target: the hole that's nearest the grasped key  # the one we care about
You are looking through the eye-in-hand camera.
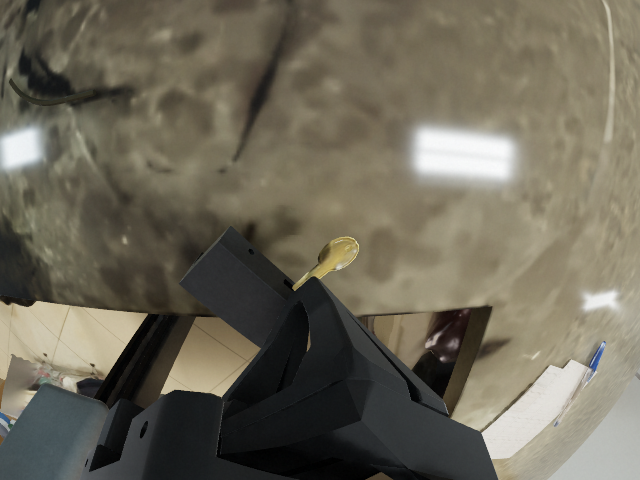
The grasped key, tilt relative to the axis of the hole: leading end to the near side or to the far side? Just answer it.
near side
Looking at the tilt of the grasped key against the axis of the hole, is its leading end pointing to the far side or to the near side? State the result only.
near side
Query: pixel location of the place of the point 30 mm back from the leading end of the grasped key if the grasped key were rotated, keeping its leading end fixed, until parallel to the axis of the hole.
[348, 255]
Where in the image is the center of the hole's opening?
[295, 290]
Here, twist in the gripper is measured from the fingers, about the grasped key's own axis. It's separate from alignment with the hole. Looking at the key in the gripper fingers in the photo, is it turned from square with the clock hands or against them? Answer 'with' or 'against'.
against
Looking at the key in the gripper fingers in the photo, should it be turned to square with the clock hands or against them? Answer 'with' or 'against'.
with
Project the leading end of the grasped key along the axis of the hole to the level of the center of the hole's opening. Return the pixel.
[290, 294]
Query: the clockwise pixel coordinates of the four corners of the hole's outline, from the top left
[284, 278], [307, 297], [306, 302], [282, 282]
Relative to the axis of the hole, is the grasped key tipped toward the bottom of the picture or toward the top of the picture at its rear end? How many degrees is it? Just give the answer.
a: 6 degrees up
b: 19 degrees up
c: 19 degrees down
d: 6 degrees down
a
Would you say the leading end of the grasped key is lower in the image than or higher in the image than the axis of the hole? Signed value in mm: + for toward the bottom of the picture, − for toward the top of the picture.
0.4
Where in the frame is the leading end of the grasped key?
[296, 290]
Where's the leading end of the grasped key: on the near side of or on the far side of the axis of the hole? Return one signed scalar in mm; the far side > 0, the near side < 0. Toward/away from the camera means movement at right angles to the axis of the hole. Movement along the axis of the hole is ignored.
-5.2
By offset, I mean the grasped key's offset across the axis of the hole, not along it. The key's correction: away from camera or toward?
Away from the camera.
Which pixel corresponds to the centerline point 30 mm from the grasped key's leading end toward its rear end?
[346, 247]
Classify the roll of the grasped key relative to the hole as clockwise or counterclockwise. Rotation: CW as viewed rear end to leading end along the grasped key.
counterclockwise
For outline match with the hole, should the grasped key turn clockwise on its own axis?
yes
